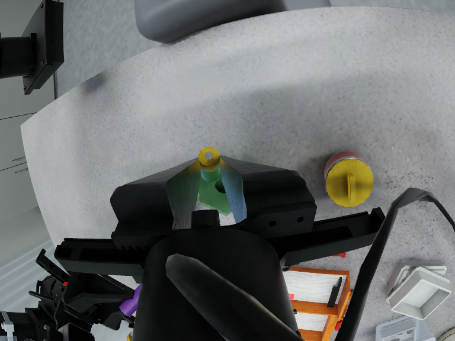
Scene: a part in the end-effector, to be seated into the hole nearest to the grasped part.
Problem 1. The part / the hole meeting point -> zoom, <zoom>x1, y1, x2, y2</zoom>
<zoom>170, 130, 270, 230</zoom>
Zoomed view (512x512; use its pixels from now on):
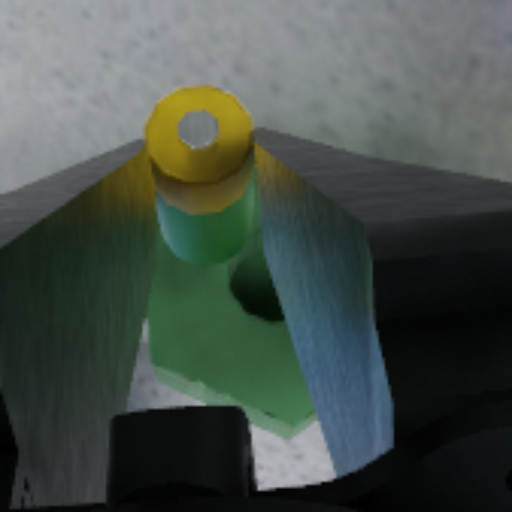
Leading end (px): [206, 223]
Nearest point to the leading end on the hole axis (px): [280, 254]
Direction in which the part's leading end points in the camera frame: [-0.05, 0.32, 0.95]
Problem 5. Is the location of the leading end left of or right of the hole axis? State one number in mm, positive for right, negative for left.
-14
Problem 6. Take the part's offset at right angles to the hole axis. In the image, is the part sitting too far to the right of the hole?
No
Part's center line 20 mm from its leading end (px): [203, 187]
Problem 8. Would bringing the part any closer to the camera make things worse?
No
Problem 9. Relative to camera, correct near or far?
Near
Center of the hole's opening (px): [277, 272]
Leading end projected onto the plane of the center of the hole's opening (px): [208, 243]
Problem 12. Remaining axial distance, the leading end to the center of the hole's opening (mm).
Can't tell exactly from nearly end-on: probably 8 to 31 mm. A look from the side would settle it.
